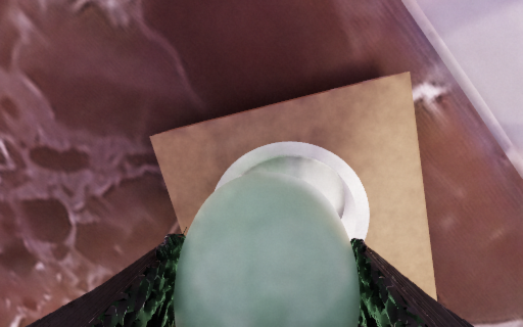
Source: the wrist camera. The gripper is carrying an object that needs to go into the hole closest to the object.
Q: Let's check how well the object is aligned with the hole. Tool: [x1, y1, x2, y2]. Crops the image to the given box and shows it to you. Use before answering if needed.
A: [110, 27, 410, 327]
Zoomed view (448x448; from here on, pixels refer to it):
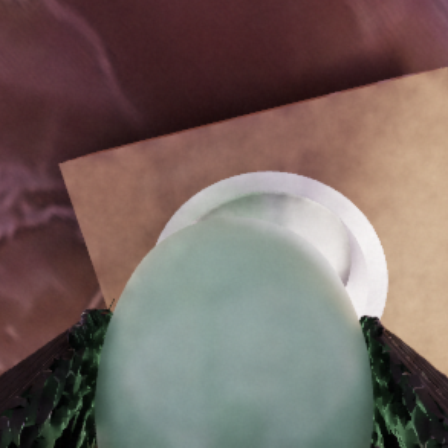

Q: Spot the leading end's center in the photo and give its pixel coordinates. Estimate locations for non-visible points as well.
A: [234, 330]

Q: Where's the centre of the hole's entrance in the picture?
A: [266, 288]

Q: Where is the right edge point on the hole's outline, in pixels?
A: [368, 284]

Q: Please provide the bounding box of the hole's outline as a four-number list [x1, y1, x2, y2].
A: [167, 191, 368, 376]

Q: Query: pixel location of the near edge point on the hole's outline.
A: [262, 191]

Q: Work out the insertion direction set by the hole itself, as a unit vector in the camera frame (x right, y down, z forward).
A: [0.04, -0.23, 0.97]

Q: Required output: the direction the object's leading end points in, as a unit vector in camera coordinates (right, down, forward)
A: [0.03, -0.15, 0.99]

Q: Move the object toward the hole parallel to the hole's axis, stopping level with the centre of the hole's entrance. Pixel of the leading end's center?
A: [236, 285]

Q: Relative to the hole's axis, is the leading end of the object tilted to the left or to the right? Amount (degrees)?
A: left, 1°

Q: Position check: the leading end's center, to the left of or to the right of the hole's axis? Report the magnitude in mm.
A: left, 9.9 mm

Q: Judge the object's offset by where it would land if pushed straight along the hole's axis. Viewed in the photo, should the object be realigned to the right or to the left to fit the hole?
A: Right

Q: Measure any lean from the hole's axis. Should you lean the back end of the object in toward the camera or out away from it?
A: away

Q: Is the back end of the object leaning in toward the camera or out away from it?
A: toward
